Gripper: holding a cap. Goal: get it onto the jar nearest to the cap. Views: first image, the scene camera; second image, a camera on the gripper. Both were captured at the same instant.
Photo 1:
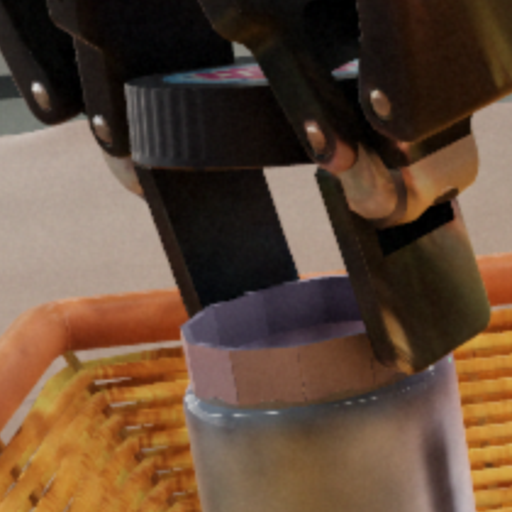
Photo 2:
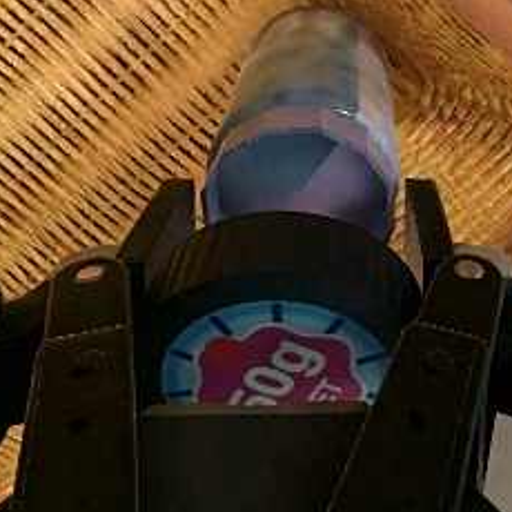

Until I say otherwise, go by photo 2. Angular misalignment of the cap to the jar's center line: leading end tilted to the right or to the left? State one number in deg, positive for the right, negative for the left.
-1
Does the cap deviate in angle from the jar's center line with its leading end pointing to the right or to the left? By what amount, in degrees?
left, 1 degree
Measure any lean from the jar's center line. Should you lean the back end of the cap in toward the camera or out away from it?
toward
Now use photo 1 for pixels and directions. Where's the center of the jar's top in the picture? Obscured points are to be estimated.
(309, 308)
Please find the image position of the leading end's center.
(286, 147)
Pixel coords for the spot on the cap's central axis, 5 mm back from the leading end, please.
(283, 119)
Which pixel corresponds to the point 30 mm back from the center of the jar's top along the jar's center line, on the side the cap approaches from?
(284, 145)
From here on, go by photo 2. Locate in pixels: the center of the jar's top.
(298, 212)
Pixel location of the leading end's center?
(286, 316)
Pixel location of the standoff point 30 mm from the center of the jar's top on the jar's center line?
(284, 316)
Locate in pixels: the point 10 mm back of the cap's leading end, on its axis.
(280, 366)
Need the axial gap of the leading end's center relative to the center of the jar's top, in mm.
30 mm
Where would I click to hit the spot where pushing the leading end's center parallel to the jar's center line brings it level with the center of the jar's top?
(300, 214)
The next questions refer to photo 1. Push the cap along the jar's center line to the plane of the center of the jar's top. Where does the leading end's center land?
(310, 307)
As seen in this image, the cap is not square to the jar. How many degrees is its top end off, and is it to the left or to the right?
4 degrees, to the right
